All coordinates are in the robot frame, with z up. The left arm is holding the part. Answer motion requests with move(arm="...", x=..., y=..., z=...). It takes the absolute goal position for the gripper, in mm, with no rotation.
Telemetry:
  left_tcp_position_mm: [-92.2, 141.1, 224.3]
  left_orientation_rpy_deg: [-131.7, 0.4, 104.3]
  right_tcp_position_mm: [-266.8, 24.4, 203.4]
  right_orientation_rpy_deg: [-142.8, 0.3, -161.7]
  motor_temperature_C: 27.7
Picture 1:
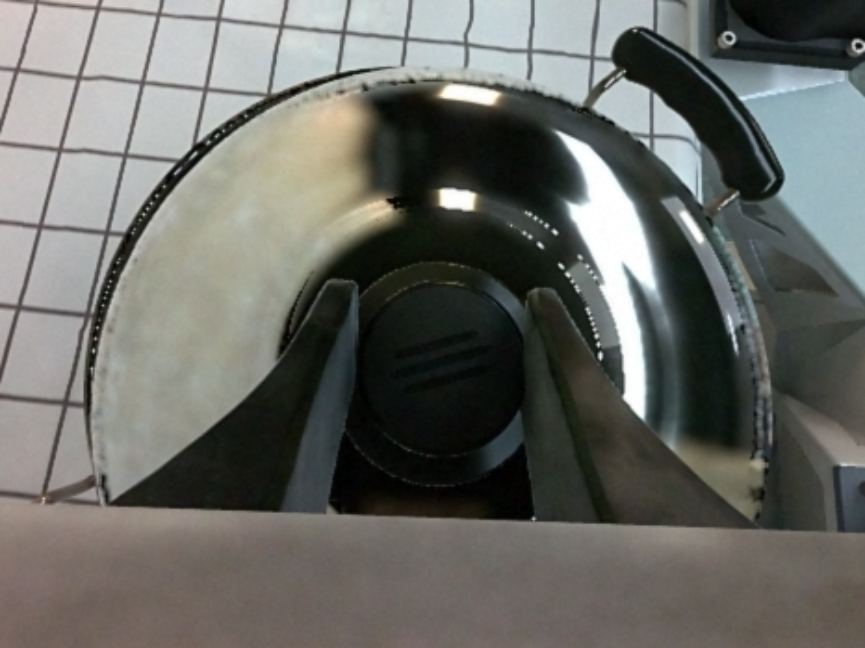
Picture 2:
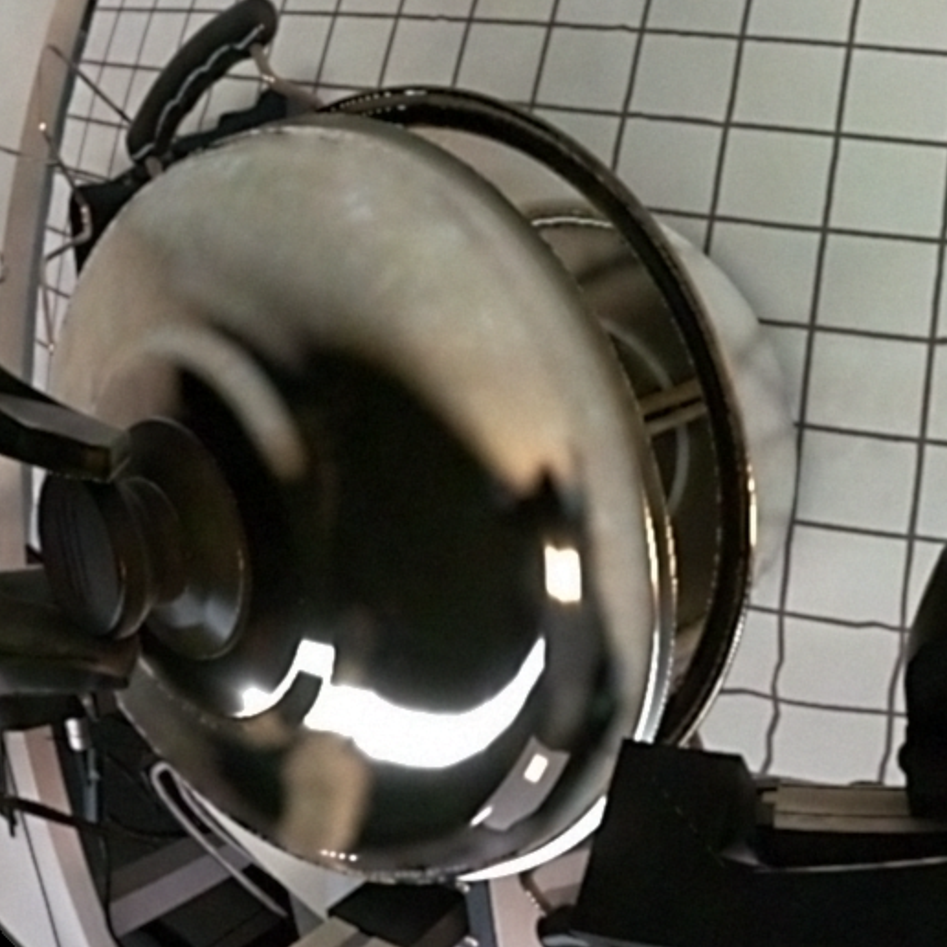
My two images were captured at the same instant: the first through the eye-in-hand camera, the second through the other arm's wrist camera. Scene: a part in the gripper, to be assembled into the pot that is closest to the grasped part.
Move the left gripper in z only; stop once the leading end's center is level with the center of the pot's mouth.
move(arm="left", x=-92.2, y=141.1, z=199.0)
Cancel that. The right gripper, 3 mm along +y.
move(arm="right", x=-266.8, y=27.4, z=203.4)
